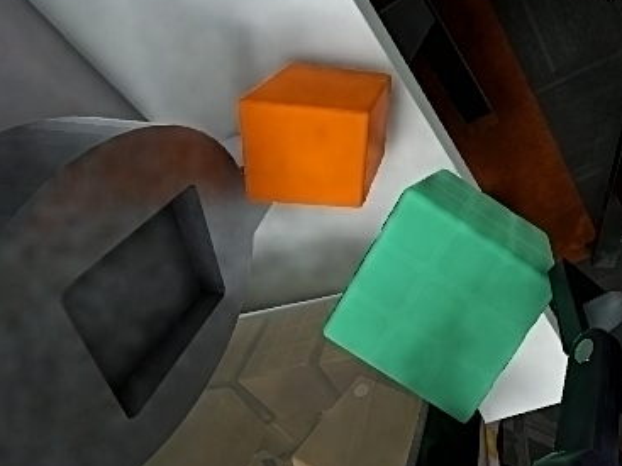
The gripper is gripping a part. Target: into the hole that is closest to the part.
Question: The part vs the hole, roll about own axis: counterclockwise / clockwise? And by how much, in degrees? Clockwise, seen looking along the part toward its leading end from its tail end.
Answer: Clockwise, 20°

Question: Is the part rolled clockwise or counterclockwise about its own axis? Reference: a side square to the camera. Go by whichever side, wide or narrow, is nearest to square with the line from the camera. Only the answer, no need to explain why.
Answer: Counterclockwise

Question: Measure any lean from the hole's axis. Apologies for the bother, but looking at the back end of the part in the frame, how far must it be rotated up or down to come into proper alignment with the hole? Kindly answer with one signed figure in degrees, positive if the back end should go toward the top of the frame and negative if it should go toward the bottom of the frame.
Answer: +27°

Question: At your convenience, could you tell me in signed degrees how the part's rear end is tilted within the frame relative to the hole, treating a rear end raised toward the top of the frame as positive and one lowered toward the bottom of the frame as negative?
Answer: -27°

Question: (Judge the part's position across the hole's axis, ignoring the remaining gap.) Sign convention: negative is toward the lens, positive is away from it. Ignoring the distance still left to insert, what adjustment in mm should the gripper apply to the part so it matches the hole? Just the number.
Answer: 11

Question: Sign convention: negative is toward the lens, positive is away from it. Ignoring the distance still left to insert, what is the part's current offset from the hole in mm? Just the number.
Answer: -11

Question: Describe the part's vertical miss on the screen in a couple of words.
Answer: Too far up

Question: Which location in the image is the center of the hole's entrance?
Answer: x=165, y=293

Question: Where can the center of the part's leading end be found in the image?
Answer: x=389, y=237

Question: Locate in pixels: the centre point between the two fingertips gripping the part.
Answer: x=512, y=334

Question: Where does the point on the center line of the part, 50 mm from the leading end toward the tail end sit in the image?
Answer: x=498, y=305

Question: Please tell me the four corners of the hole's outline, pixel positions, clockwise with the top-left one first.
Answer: x=55, y=294, x=194, y=181, x=226, y=293, x=131, y=423

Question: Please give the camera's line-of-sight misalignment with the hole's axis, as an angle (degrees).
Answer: 58°

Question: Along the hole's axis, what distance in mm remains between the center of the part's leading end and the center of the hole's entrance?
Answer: 82 mm

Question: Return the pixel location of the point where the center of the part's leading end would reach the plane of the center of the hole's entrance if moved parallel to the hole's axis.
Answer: x=166, y=220

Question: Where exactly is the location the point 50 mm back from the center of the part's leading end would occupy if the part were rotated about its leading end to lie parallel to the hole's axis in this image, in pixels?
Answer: x=515, y=246
